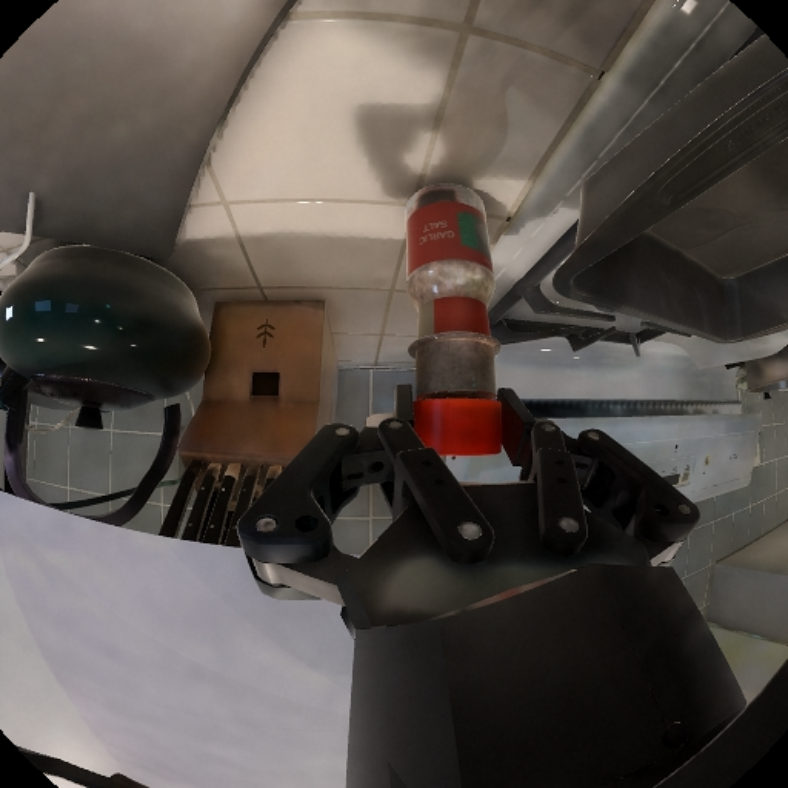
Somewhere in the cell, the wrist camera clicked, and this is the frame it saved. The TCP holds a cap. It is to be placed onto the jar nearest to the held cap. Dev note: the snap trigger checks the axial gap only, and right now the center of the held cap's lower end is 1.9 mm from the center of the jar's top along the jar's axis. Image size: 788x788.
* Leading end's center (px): (455,402)
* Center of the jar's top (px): (456,398)
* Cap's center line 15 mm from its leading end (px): (455,435)
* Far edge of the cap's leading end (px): (456,406)
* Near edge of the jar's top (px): (456,390)
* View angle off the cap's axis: 85 degrees
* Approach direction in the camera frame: [0.00, -0.98, 0.19]
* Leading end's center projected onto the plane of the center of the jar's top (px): (455,398)
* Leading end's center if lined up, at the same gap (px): (456,402)
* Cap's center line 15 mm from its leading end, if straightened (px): (456,435)

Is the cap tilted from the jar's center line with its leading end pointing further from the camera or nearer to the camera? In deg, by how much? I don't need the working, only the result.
4 degrees nearer

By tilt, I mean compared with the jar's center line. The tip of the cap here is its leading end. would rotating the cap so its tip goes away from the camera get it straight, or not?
yes

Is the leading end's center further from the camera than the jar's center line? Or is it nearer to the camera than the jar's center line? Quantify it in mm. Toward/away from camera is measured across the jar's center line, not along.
Unclear from this view: probably between 1 mm nearer and 17 mm further. A closer look or another angle would help.

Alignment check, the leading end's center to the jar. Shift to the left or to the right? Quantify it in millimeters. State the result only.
0 mm

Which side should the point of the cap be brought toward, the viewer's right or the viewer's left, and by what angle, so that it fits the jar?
The viewer's left, 2°
